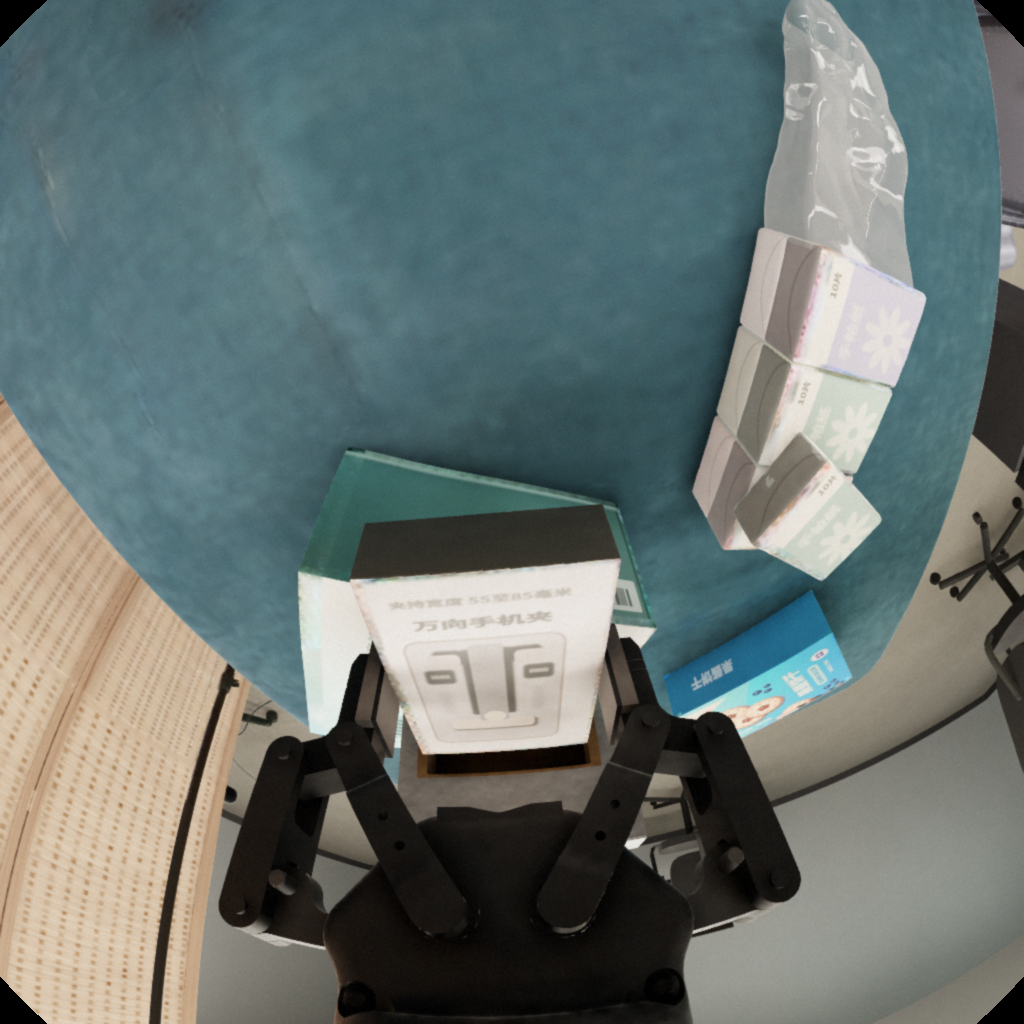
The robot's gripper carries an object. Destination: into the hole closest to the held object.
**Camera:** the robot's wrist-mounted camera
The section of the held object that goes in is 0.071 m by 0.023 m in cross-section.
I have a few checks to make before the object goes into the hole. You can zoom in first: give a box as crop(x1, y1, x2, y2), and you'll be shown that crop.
crop(320, 410, 690, 780)
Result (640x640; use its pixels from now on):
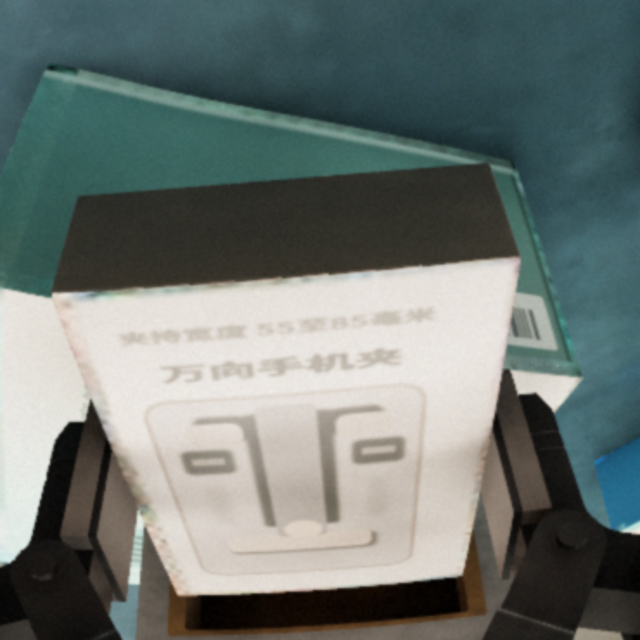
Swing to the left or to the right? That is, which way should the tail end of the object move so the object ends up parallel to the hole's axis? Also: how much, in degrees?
0°
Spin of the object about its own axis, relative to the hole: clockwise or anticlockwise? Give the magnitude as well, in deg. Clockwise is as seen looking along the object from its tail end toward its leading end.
0°
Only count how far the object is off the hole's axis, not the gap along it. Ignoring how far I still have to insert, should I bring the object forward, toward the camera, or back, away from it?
I should bring it forward.
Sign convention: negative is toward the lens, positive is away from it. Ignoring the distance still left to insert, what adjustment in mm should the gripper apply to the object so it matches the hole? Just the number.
-5
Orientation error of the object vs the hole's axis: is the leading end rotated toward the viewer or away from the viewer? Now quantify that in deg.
1° toward
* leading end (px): x=317, y=549
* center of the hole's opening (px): x=323, y=582
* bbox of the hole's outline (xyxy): [185, 529, 468, 630]
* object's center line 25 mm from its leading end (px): x=308, y=503
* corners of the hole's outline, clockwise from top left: x=188, y=548, x=456, y=529, x=468, y=611, x=185, y=630
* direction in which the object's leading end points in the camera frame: [0.06, 0.78, 0.62]
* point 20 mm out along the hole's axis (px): x=317, y=552
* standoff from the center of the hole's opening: 10 mm
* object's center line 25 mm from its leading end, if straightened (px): x=308, y=505
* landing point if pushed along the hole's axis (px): x=320, y=565
